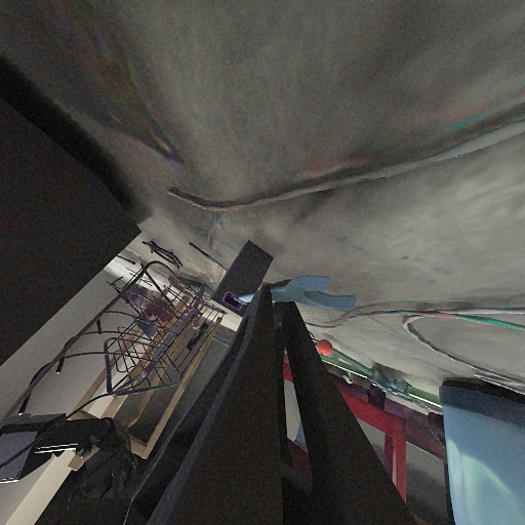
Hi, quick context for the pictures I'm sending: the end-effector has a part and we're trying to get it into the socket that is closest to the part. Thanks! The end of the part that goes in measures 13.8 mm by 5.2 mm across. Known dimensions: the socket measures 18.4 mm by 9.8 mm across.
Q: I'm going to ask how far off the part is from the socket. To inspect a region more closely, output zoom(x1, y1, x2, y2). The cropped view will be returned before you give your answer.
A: zoom(190, 260, 300, 370)
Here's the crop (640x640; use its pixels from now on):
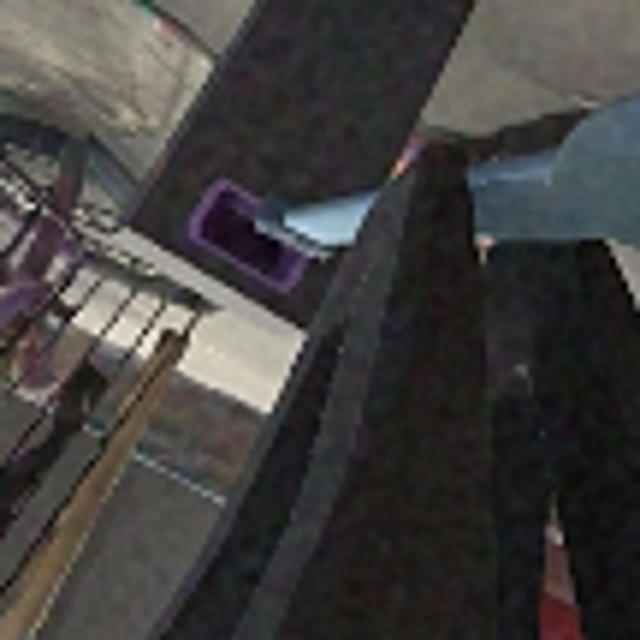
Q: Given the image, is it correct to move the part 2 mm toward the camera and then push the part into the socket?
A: No. Swing the part's back end 2° up in the image and 6° away from the camera, pivoting on its leading end. Roll it 4° clockwise, as seen from its back end. Then make that move, and slide it straight in.
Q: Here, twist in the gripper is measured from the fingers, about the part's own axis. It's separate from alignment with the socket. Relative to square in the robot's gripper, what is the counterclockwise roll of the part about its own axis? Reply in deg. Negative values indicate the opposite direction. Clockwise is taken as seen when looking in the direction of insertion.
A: -6
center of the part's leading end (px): x=289, y=227
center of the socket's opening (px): x=253, y=235
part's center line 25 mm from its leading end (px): x=327, y=223
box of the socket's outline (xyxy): [194, 184, 308, 286]
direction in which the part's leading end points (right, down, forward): [-0.34, 0.23, 0.91]
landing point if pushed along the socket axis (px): x=263, y=235
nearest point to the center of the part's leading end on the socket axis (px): x=278, y=228
